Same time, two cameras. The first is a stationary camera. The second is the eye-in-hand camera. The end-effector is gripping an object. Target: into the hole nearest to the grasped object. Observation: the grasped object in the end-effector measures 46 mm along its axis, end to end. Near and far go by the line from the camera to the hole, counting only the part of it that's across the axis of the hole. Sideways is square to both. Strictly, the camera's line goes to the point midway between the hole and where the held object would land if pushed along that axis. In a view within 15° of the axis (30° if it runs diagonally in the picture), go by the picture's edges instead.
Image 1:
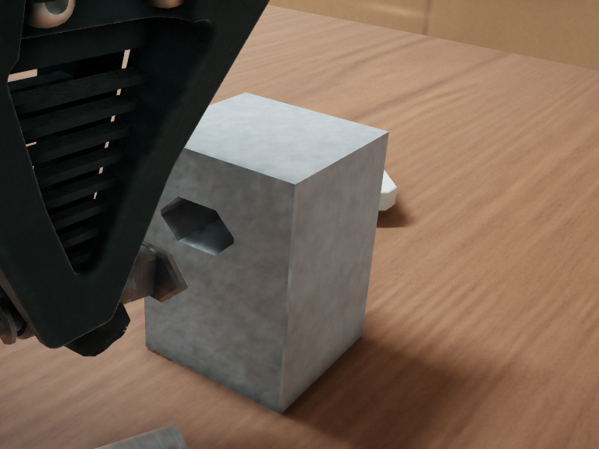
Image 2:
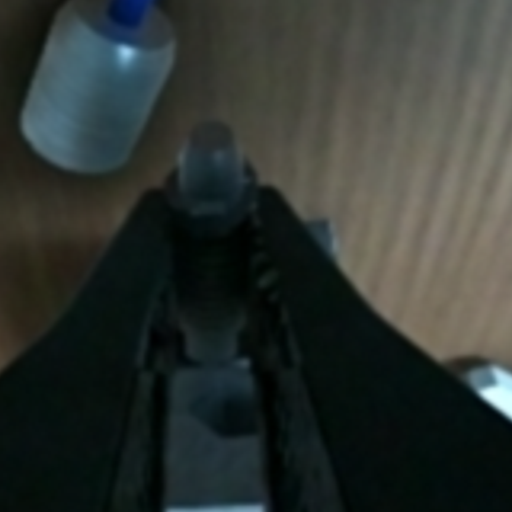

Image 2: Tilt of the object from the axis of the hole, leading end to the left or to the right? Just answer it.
left
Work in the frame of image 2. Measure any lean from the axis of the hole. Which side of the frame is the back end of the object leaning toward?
Right
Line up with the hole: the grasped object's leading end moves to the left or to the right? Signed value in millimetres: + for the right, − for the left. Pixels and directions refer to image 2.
5.8
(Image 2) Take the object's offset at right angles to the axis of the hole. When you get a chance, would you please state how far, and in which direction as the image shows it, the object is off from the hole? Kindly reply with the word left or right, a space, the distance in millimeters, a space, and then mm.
left 5.8 mm
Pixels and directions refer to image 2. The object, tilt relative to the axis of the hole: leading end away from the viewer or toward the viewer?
away
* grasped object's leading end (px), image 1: (154, 267)
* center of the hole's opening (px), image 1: (196, 226)
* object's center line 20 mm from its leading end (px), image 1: (77, 291)
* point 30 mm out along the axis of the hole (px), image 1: (103, 276)
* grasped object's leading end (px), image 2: (210, 340)
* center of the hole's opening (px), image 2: (255, 405)
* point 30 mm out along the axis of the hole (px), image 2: (246, 300)
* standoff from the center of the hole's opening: 20.9 mm
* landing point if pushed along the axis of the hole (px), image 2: (221, 408)
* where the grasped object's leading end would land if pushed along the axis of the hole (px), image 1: (215, 232)
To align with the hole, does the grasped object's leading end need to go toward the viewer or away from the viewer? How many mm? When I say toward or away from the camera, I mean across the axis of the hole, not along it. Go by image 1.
4.5 mm away
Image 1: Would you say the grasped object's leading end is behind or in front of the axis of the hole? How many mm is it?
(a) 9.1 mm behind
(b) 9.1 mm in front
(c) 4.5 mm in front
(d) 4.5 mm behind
c
